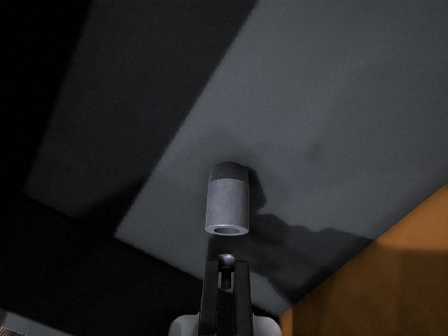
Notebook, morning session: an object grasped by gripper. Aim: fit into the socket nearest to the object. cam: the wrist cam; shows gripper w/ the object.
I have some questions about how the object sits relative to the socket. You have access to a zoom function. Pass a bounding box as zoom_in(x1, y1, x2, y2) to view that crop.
zoom_in(160, 210, 260, 310)
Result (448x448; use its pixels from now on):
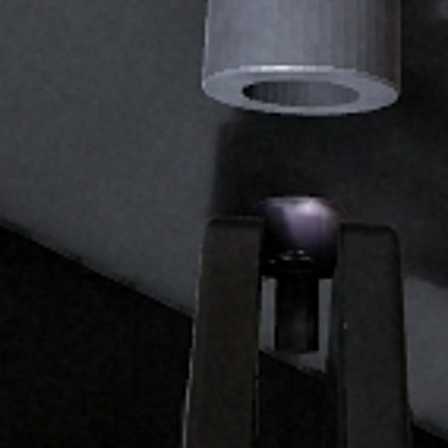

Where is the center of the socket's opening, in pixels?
(300,94)

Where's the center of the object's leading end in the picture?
(298,203)

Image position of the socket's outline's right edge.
(360,96)

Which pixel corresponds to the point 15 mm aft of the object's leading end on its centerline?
(296,341)

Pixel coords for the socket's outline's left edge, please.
(240,91)

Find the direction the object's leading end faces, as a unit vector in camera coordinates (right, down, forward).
[0.02, -0.88, 0.48]

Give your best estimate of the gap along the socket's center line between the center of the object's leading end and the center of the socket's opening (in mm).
12.4 mm

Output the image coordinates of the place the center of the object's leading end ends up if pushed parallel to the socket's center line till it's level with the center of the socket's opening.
(302,98)

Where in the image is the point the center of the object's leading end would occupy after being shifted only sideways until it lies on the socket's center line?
(297,200)

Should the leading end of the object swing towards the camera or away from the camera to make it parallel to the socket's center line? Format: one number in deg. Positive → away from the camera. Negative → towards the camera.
-2.8
